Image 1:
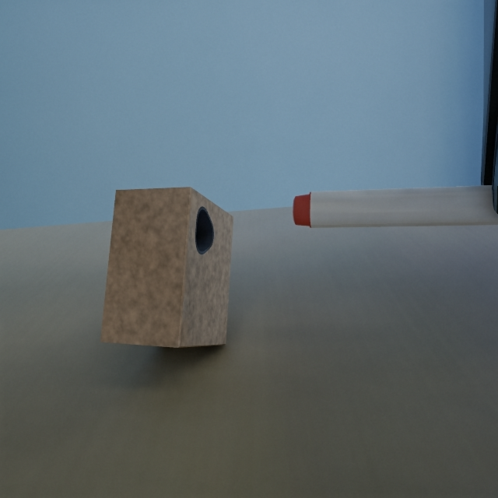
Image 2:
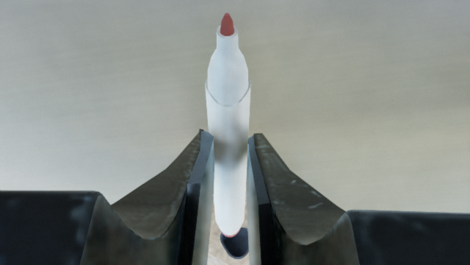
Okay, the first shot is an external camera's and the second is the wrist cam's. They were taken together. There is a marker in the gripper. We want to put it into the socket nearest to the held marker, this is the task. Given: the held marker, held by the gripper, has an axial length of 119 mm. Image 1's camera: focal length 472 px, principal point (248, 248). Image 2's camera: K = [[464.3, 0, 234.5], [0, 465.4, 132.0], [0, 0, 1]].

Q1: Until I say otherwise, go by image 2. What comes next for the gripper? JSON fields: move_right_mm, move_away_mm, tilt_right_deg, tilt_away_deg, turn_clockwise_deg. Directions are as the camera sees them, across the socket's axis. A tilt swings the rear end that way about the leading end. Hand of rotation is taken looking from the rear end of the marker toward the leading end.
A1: {"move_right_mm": 4.4, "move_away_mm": 6.0, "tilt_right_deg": 3, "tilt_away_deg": 0, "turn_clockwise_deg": 0}
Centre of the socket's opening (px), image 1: (204, 231)
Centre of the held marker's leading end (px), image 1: (294, 211)
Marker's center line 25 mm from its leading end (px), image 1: (369, 209)
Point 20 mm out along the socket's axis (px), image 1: (257, 231)
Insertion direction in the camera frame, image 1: [-0.95, 0.00, 0.31]
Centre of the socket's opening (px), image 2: (237, 241)
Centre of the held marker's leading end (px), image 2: (229, 226)
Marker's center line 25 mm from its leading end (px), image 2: (229, 201)
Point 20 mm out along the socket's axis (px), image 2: (239, 225)
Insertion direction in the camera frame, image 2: [-0.06, 0.55, 0.83]
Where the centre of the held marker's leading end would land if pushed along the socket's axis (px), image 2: (226, 251)
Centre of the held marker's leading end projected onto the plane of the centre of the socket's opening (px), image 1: (207, 213)

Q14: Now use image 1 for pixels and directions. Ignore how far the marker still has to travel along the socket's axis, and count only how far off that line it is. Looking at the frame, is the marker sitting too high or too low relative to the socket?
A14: Too high
